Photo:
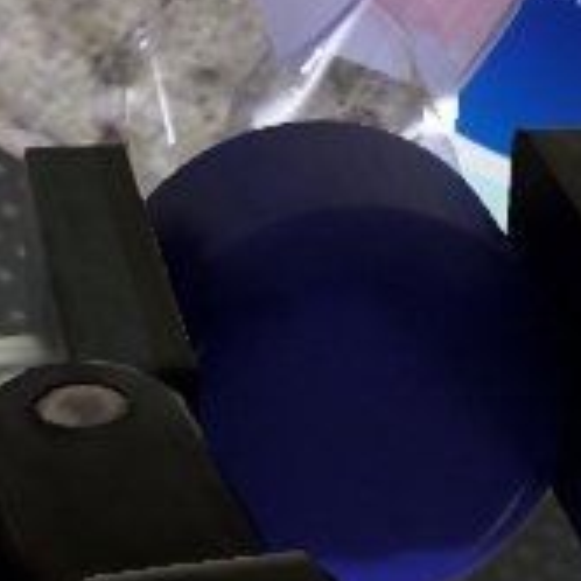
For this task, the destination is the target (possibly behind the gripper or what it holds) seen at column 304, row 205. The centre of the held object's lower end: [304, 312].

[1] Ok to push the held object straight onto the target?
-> No. Tilt the held object's tail end 4 deg to the left and 12 deg further from the camera, pivoting on its leading end. Shift the held object 2.4 mm to the right. Then guide it straight on.
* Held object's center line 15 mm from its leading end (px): [345, 404]
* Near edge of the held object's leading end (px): [244, 130]
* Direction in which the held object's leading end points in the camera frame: [-0.02, -0.32, 0.95]
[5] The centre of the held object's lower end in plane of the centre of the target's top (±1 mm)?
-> No
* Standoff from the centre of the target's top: 13.4 mm
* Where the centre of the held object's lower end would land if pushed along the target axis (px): [273, 209]
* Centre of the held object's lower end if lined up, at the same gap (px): [337, 307]
